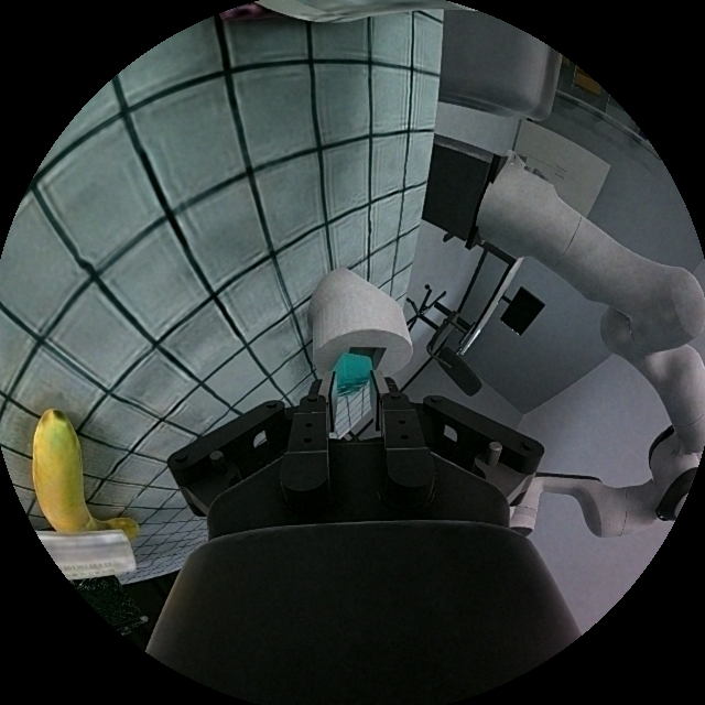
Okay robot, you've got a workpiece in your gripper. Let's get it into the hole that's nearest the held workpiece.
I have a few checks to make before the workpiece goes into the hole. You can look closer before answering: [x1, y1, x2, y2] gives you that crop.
[290, 310, 420, 440]
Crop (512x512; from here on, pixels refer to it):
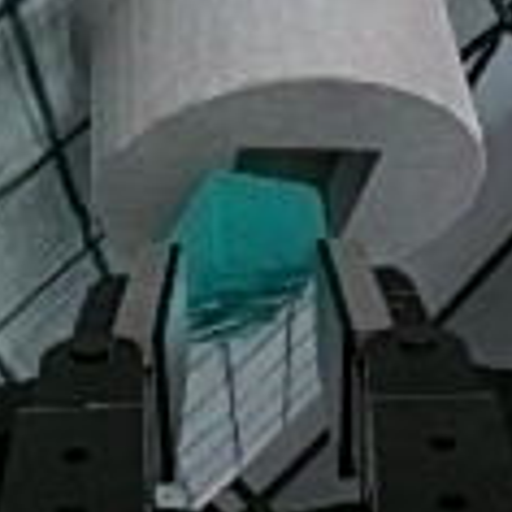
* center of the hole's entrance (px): (291, 201)
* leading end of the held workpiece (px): (233, 220)
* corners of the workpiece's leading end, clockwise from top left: (209, 167), (319, 185), (253, 264), (155, 251)
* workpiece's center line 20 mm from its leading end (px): (242, 324)
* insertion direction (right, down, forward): [-0.09, -0.83, 0.55]
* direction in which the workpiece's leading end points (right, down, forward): [-0.08, -0.82, 0.56]
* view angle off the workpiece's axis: 59 degrees
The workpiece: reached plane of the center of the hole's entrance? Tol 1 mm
yes
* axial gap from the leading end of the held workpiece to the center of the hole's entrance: 0 mm
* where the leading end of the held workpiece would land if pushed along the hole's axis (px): (233, 218)
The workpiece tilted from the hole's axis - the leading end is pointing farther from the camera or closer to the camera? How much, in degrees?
farther, 1 degree
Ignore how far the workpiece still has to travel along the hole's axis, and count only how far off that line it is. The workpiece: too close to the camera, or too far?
Too far
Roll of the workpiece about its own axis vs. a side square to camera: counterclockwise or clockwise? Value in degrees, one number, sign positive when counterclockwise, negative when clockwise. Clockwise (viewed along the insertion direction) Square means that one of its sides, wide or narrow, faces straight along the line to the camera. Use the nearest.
-24
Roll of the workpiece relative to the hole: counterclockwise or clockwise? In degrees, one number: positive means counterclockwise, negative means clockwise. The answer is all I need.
-13
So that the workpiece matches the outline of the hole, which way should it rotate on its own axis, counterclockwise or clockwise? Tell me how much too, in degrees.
counterclockwise, 13 degrees
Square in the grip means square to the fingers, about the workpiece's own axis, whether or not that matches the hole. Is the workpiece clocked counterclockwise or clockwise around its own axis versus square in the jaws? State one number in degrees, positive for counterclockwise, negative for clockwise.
-23
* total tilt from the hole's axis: 1 degree
